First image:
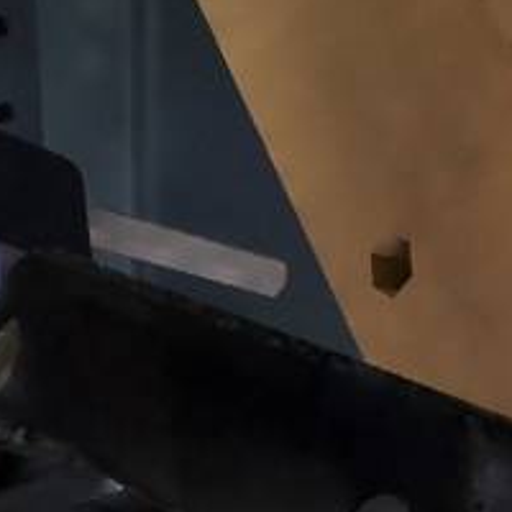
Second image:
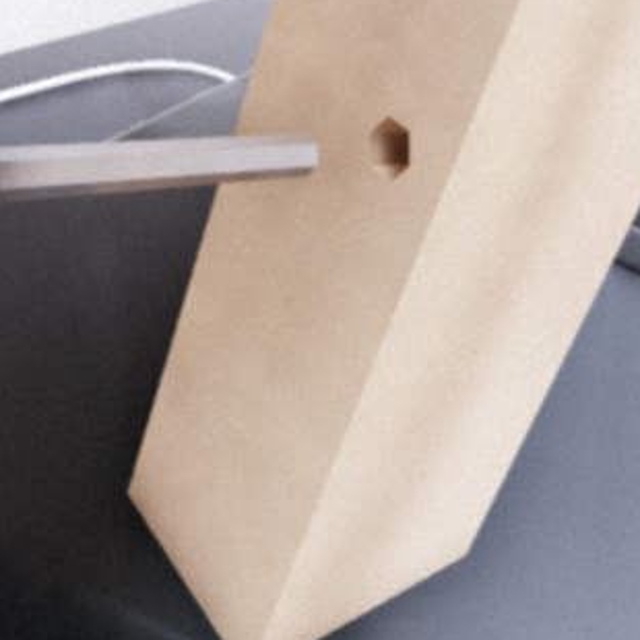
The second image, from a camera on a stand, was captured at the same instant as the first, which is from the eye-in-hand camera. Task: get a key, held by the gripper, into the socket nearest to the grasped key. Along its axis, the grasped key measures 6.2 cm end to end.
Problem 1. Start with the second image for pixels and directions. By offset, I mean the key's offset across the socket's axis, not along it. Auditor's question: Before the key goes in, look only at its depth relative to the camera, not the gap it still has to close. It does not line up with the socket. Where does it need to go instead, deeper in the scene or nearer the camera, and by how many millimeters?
Deeper in the scene, 3.7 mm

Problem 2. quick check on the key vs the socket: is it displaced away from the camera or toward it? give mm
toward the camera, 3.7 mm

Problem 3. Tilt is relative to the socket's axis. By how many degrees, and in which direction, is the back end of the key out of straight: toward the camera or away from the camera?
5.6°, away from the camera

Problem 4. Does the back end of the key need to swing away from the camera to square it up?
No
